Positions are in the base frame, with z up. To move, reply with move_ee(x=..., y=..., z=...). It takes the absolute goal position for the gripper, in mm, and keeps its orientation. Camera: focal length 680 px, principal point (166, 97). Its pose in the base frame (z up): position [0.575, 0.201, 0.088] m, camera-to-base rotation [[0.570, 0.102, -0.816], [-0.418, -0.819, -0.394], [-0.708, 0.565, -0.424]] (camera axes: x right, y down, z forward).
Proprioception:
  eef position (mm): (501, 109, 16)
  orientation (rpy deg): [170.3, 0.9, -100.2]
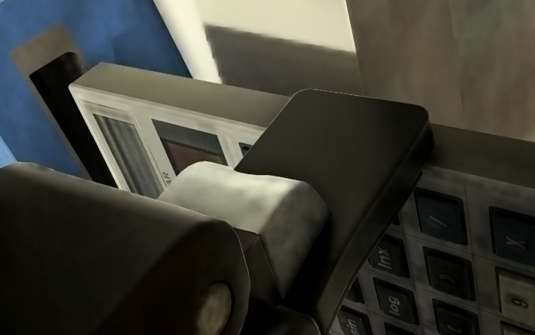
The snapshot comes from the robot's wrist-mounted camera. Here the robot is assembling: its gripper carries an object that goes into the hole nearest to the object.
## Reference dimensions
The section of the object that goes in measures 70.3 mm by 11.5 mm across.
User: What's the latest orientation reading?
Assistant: [170.3, 0.9, -100.2]
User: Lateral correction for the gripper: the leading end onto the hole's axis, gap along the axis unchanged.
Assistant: move_ee(x=501, y=109, z=16)
